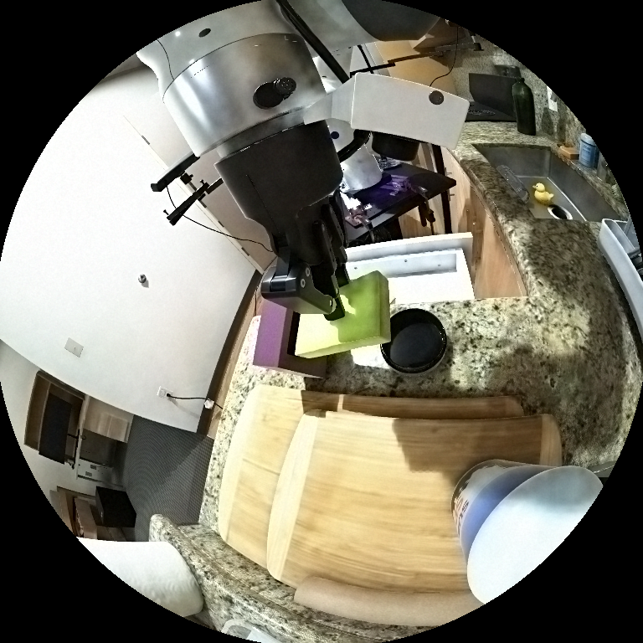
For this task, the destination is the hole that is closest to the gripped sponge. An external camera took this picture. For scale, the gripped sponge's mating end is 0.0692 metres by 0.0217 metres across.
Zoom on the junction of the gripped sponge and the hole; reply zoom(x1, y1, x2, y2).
zoom(260, 230, 420, 390)
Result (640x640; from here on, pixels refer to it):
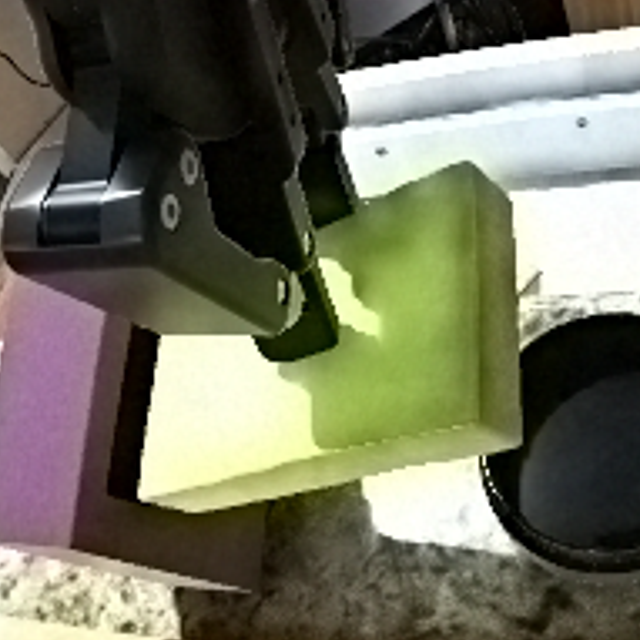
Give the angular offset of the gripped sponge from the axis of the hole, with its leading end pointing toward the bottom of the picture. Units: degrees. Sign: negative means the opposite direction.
+10.3
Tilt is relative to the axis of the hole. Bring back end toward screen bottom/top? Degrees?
Toward screen bottom, 10.3°
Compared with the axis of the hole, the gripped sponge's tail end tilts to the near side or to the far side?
near side
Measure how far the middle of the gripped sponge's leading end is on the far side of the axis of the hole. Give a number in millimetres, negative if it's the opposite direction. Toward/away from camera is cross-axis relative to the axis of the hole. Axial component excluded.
-1.2
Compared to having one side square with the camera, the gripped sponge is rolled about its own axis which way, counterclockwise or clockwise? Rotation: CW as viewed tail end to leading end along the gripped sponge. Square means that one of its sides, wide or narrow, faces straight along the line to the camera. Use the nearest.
clockwise
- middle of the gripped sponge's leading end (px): x=175, y=402
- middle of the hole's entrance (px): x=147, y=387
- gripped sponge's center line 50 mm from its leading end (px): x=292, y=365
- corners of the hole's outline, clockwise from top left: x=140, y=262, x=184, y=294, x=155, y=511, x=105, y=494
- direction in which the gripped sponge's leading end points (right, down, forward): [-0.68, 0.23, 0.69]
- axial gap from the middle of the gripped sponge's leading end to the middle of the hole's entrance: 11.3 mm
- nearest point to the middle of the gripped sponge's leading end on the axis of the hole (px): x=177, y=385
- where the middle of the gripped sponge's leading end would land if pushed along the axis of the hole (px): x=145, y=403
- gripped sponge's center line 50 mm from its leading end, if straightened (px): x=325, y=396
